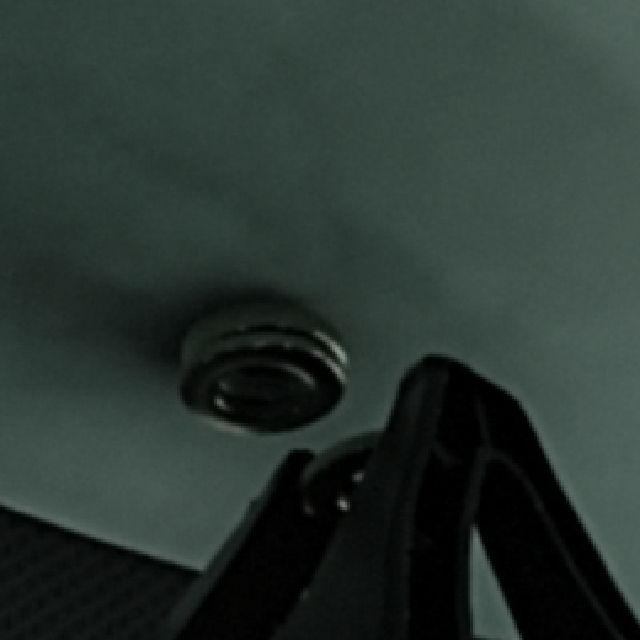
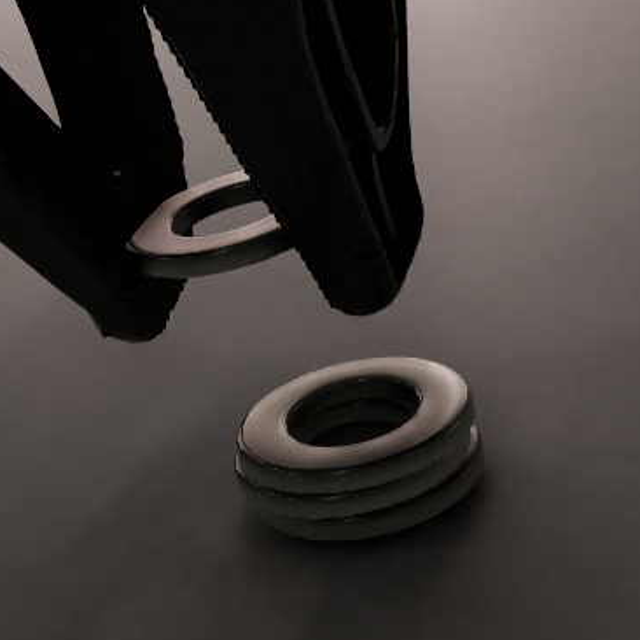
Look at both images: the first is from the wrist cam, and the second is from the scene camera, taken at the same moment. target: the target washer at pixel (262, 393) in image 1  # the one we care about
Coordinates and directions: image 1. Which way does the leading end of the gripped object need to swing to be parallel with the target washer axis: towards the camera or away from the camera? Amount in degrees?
3.0° towards
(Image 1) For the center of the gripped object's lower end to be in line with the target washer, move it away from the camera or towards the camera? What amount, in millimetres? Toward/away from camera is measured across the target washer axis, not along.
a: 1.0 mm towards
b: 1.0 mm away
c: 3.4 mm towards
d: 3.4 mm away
b
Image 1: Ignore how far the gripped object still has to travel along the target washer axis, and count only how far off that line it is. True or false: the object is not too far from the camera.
True
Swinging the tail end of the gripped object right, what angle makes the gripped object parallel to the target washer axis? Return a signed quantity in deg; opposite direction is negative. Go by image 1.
-1.2
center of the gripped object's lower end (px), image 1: x=388, y=477
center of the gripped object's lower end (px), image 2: x=238, y=227
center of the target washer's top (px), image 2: x=351, y=409
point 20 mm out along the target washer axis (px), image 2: x=298, y=180
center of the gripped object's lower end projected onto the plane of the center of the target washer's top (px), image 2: x=273, y=364
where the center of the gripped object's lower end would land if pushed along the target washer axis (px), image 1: x=375, y=379
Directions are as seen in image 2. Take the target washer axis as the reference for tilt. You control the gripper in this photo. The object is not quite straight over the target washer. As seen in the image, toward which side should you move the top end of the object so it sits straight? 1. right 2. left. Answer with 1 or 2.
1
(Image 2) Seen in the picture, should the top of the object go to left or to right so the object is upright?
right
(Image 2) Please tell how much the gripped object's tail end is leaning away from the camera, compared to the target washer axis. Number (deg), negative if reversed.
0.1
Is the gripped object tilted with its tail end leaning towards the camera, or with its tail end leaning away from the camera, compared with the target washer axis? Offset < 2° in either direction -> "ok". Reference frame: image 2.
ok
